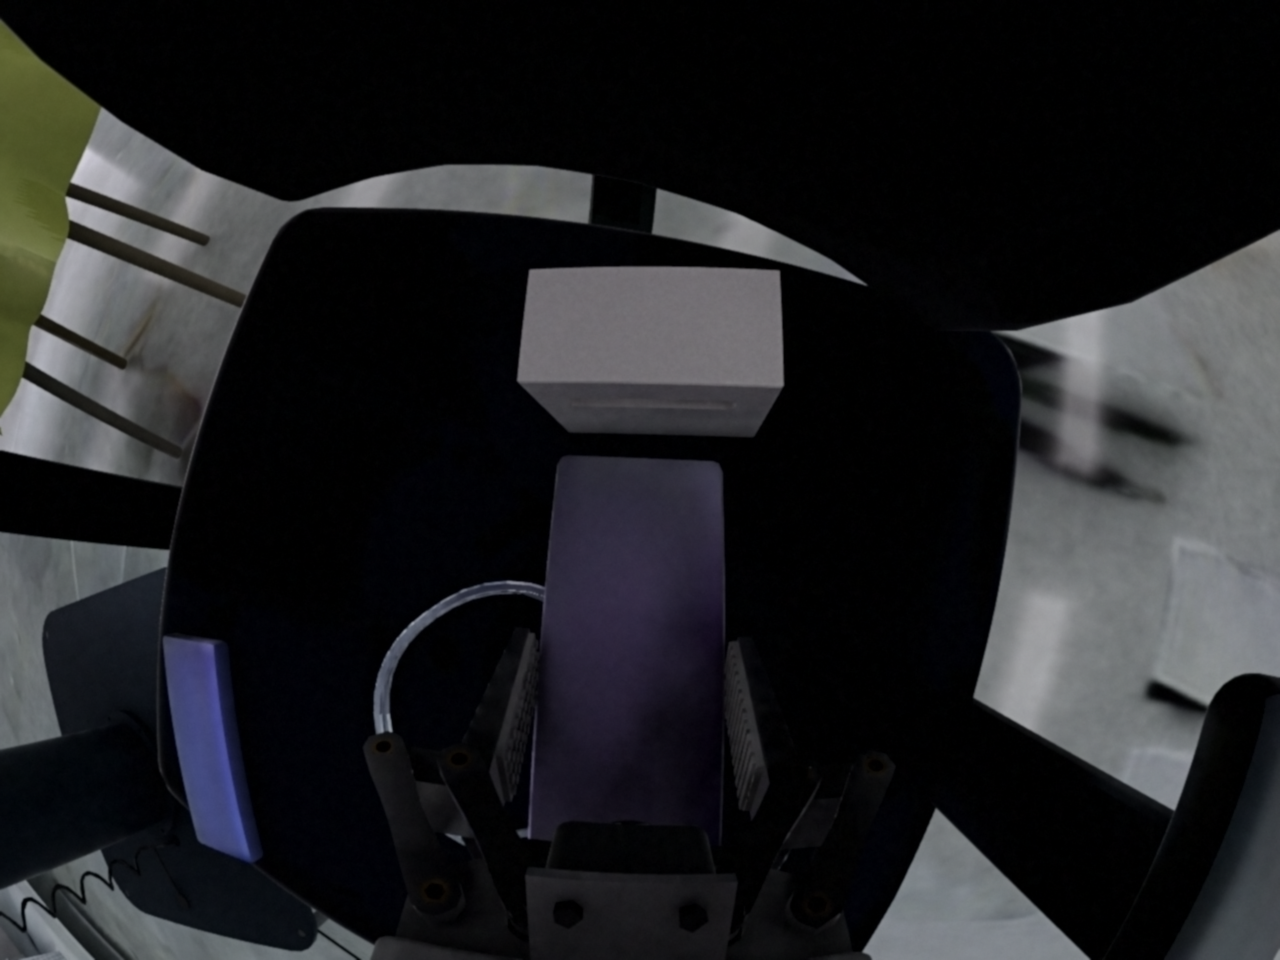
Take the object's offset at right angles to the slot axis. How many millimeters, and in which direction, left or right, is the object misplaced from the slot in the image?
2.9 mm, left
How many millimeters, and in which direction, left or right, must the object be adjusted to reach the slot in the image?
2.9 mm, right
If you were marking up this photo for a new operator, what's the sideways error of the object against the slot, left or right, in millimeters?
Left, 2.9 mm
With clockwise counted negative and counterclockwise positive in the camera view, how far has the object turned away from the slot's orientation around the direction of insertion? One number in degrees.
-5.4°
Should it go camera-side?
Yes.
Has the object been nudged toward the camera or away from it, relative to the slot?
Away from it
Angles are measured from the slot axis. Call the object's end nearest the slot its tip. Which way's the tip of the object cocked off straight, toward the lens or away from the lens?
Away
